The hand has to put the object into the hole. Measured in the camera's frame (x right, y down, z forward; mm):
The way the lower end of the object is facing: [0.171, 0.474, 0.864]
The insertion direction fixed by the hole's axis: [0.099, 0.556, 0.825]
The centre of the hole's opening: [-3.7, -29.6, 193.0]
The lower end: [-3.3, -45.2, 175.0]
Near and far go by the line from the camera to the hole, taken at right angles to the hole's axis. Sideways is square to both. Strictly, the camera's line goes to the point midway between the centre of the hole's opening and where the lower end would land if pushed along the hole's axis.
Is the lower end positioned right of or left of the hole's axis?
Right
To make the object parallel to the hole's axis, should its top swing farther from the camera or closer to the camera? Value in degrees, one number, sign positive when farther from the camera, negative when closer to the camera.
5
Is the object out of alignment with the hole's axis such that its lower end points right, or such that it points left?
Right
